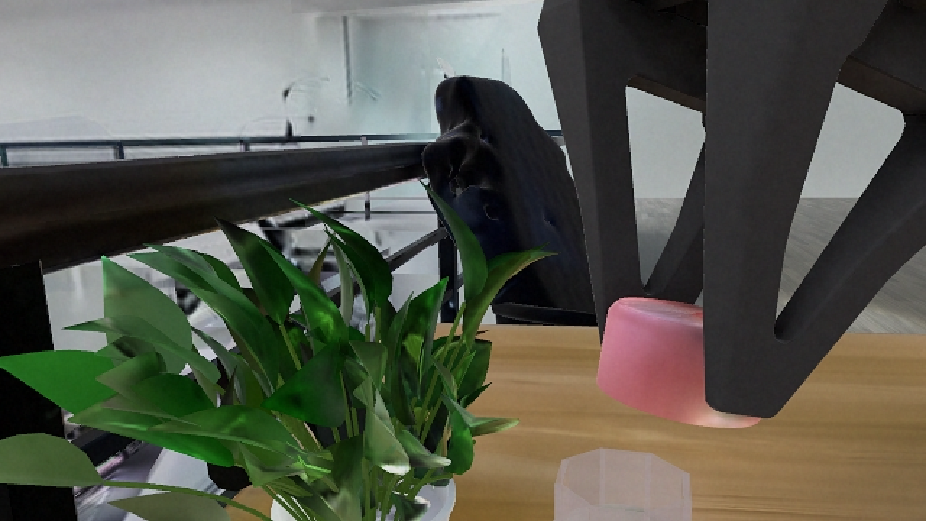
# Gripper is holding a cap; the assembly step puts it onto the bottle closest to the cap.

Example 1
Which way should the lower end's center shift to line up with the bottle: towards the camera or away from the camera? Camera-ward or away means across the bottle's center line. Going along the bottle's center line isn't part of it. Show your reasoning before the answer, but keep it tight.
Lower end at (675, 396), bottle at (622, 478)
Gap along the axis ≈ 14.2 mm
Pushed straight on, it lands at (673, 461)
Its miss has a component of 22.7 px away from the camera
Scale that way ≈ 2.36 px/mm
Offset = 22.7 / 2.36 = 9.6 mm
Answer: Towards

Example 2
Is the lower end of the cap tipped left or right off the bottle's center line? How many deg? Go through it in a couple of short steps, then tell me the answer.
Lower end at (675, 396)
10 mm back along its center line: (684, 348)
If it were straight, that would be at (677, 349)
The difference has a component of 7.8 px right
At about 5.26 px/mm, that's 7.8 / 5.26 = 1.5 mm
Its upper end leans asin(1.5 / 10) = 9° that way, so its lower end points left
Answer: 9° left

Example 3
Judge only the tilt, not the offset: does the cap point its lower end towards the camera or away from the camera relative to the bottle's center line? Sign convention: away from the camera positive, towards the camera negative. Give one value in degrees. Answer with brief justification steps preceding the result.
Lower end at (675, 396)
10 mm back along its center line: (684, 348)
If it were straight, that would be at (677, 349)
The difference has a component of 1.5 px away from the camera
At about 1.53 px/mm, that's 1.5 / 1.53 = 1.0 mm
Its upper end leans asin(1.0 / 10) = 6° that way, so its lower end points towards the camera
Answer: -6

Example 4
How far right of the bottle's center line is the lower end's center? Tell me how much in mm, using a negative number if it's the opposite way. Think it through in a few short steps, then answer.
Lower end at (675, 396), bottle at (622, 478)
Gap along the axis ≈ 14.2 mm
Pushed straight on, it lands at (673, 461)
Its miss has a component of 50.4 px right
Scale that way ≈ 5.18 px/mm
Offset = 50.4 / 5.18 = 9.7 mm
Answer: 9.7
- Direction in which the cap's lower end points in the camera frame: [-0.15, 0.98, 0.13]
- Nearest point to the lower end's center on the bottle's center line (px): (623, 410)
